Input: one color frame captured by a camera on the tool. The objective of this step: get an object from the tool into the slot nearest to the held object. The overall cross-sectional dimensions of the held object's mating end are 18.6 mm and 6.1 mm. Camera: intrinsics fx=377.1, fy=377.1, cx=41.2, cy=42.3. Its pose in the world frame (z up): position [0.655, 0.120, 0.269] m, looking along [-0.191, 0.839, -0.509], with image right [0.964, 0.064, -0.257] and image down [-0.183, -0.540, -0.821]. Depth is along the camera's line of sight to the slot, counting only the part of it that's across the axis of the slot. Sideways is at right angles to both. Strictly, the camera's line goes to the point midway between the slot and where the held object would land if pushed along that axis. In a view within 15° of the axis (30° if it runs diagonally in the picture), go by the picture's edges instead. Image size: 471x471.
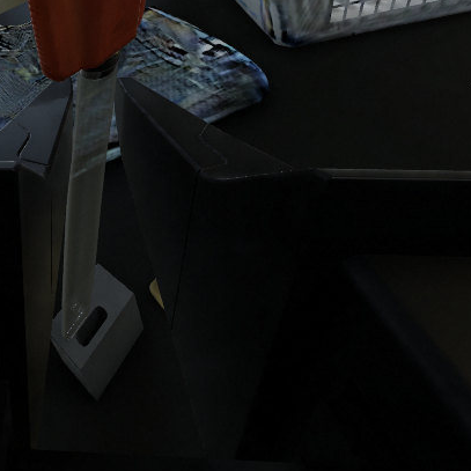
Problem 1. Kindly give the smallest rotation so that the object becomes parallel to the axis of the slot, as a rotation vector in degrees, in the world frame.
[-1, -14, 0]
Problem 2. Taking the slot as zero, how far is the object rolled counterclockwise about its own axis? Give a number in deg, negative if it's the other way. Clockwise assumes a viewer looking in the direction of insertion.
4.0
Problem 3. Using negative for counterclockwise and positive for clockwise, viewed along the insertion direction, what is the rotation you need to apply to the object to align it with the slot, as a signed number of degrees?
+4.0°
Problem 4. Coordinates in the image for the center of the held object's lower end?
(75, 324)
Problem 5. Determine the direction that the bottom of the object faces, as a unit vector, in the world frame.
[-0.24, 0.02, -0.97]
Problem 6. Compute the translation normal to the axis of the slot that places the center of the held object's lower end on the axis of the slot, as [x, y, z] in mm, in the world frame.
[7.7, 0.7, 0.0]
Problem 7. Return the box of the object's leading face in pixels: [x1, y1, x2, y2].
[62, 308, 88, 342]
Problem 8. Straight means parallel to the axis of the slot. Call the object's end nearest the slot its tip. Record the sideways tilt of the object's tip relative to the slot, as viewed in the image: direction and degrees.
Left, 11.9°
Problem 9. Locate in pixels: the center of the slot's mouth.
(91, 325)
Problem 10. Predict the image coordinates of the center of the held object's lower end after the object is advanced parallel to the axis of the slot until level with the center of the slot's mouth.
(77, 327)
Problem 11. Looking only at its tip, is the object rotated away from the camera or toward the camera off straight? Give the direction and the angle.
Away from the camera, 7.6°
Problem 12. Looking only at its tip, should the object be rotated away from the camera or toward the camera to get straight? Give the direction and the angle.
Toward the camera, 7.6°
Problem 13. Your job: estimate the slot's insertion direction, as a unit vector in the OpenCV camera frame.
[0.26, 0.82, 0.51]
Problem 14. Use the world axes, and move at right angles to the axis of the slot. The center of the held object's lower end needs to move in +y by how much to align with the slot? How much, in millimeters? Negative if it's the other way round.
0.7
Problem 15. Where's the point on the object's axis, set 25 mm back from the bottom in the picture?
(77, 303)
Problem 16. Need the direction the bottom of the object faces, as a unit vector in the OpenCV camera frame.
[0.02, 0.83, 0.56]
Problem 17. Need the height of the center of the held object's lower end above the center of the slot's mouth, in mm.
3.5 mm
